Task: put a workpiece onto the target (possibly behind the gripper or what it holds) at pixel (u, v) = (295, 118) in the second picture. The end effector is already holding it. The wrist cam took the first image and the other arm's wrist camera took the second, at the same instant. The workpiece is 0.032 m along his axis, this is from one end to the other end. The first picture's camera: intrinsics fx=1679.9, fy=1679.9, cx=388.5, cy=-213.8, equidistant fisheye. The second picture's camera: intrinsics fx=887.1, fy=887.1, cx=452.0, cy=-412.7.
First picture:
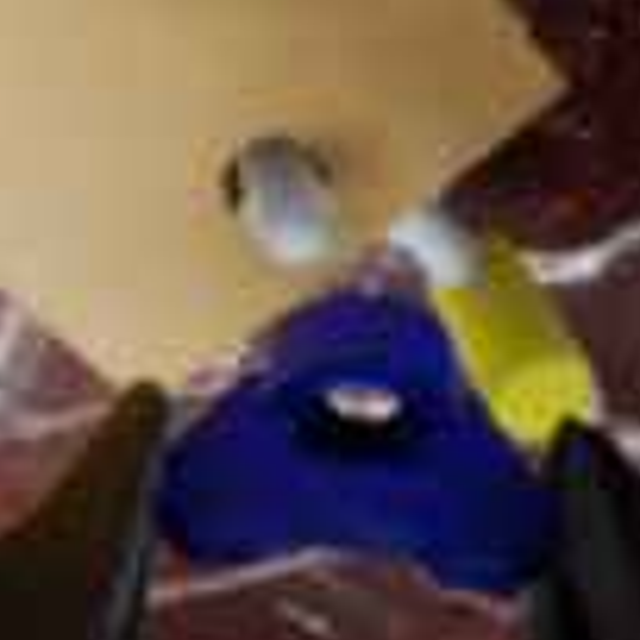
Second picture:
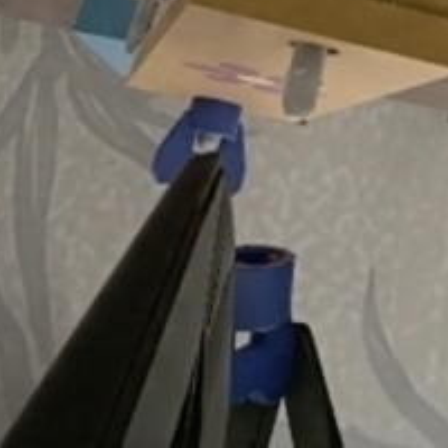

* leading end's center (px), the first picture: (359, 367)
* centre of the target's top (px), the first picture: (303, 247)
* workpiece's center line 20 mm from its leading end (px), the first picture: (355, 486)
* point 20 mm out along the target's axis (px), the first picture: (341, 343)
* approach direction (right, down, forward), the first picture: [-0.26, -0.32, 0.91]
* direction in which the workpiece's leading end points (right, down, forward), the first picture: [0.01, -0.30, 0.95]
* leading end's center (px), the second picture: (252, 255)
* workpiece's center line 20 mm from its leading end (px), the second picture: (241, 357)
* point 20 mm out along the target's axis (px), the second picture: (274, 209)
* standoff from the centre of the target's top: 0.0298 m
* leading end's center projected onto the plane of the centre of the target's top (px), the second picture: (284, 117)
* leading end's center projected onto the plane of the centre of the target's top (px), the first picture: (300, 219)
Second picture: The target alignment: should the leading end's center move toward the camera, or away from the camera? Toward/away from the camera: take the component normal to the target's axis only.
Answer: toward
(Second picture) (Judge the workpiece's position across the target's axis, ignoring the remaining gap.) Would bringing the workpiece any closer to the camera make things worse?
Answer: No
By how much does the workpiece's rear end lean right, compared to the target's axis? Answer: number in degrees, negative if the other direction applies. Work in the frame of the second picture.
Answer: 9
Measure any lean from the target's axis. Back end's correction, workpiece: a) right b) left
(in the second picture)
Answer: b
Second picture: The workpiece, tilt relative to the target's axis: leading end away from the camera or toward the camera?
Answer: toward
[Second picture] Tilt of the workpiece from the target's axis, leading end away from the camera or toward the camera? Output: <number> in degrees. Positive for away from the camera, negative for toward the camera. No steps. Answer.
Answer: -13
